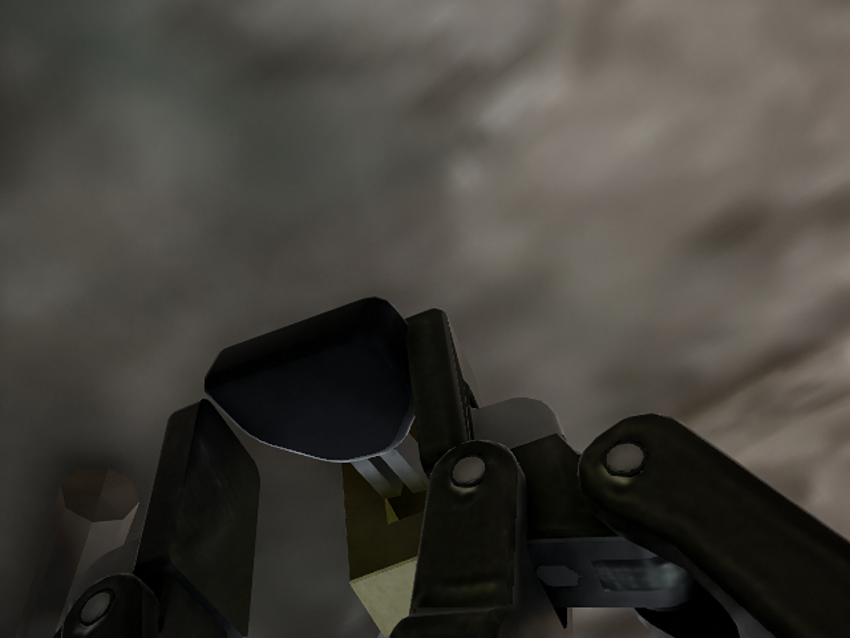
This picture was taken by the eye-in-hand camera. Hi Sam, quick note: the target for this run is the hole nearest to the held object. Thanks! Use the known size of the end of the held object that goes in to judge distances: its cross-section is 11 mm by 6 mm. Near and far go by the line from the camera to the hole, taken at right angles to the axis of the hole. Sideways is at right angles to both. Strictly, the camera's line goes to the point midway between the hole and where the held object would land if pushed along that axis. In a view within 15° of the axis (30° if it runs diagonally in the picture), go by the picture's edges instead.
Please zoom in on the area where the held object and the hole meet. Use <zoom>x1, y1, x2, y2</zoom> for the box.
<zoom>280, 340, 530, 590</zoom>
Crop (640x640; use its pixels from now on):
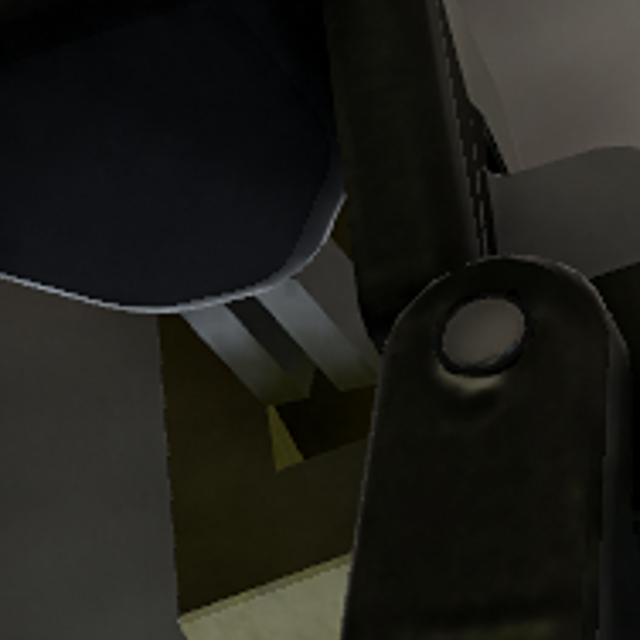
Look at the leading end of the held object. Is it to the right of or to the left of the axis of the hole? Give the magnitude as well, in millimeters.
0.1 mm left
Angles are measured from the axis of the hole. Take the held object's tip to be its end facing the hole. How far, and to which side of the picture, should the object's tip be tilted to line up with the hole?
11° to the left
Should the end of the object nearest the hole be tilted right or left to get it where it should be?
left
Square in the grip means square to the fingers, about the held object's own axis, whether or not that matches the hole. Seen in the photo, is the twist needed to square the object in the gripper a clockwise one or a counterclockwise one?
It's a counterclockwise twist.
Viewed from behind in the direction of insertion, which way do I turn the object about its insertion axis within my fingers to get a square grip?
Anticlockwise
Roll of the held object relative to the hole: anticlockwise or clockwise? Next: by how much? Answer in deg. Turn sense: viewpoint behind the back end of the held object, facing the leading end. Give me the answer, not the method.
22° clockwise
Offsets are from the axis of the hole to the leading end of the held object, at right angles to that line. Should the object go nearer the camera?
Yes
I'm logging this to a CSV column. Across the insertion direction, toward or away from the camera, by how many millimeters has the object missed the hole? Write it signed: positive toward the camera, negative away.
-1.9
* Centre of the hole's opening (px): [352, 399]
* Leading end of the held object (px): [331, 362]
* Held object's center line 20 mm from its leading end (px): [189, 200]
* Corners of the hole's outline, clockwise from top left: [265, 390], [424, 330], [443, 408], [276, 471]
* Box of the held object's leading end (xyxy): [265, 318, 398, 406]
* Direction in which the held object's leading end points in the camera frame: [0.51, 0.70, 0.50]
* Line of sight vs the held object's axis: 51°
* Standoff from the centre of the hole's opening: 2.6 mm
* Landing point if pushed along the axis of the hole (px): [343, 385]
